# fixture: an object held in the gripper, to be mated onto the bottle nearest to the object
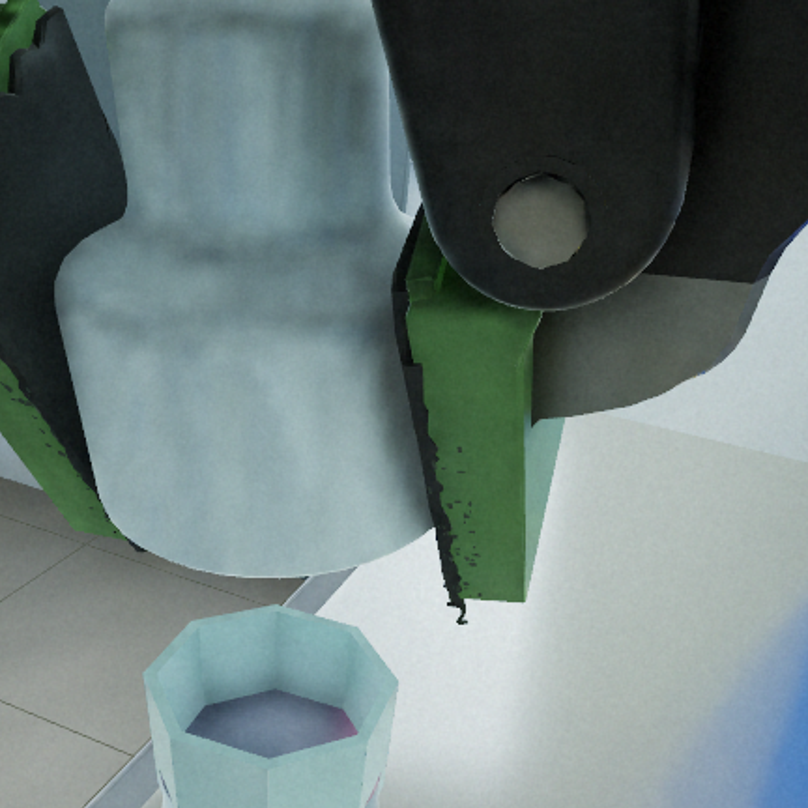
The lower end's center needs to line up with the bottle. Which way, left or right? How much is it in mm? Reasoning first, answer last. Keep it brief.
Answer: Lower end at [283, 484], bottle at [272, 677]
Gap along the axis ≈ 22.4 mm
Pushed straight on, it lands at [281, 660]
Its miss has a component of 8.2 px right
Scale that way ≈ 8.58 px/mm
Offset = 8.2 / 8.58 = 1.0 mm
Answer: left, 1.0 mm
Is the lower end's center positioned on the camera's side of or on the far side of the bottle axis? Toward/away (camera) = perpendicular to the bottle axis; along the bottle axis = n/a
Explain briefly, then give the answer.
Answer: Lower end at [283, 484], bottle at [272, 677]
Gap along the axis ≈ 22.4 mm
Pushed straight on, it lands at [281, 660]
Its miss has a component of 16.6 px away from the camera
Scale that way ≈ 5.43 px/mm
Offset = 16.6 / 5.43 = 3.1 mm
Answer: far side
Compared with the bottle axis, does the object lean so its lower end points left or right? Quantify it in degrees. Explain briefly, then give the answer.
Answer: Lower end at [283, 484]
30 mm back along its center line: [255, 101]
If it were straight, that would be at [288, 101]
The difference has a component of 32.7 px left
At about 13.92 px/mm, that's 32.7 / 13.92 = 2.3 mm
Its top leans asin(2.3 / 30) = 4° that way, so its lower end points right
Answer: right, 4°
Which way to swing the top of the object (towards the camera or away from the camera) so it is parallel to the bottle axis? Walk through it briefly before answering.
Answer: If it were straight, the object would be seen about 64° from end-on
It's seen about 62° from end-on
Its top leans 64 - 62 = 2° towards the camera, so its lower end points away from the camera
Answer: away
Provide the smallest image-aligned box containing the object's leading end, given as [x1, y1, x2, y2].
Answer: [104, 410, 457, 586]
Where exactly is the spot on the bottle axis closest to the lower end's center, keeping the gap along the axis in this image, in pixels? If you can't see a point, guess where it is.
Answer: [273, 499]
